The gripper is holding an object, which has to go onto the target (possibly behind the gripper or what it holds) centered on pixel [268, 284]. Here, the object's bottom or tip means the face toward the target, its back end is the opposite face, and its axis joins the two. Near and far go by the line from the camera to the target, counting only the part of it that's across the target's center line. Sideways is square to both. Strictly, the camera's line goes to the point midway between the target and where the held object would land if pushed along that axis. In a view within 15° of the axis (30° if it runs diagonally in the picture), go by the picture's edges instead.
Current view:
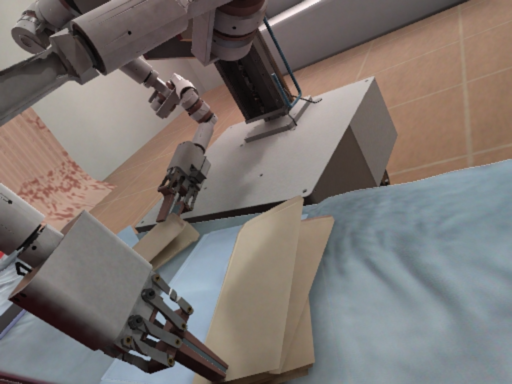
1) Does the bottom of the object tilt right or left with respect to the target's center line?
Right

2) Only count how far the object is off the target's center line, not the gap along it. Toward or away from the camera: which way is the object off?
Toward the camera

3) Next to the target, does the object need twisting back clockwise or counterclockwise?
clockwise

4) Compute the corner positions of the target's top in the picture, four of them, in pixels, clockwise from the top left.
(262, 232), (330, 219), (278, 366), (192, 364)

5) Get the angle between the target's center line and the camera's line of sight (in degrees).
55°

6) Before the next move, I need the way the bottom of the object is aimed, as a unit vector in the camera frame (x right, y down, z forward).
[0.65, 0.65, 0.39]

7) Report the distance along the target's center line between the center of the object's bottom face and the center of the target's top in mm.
26.3 mm

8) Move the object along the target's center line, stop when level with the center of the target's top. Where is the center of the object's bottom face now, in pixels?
(265, 295)
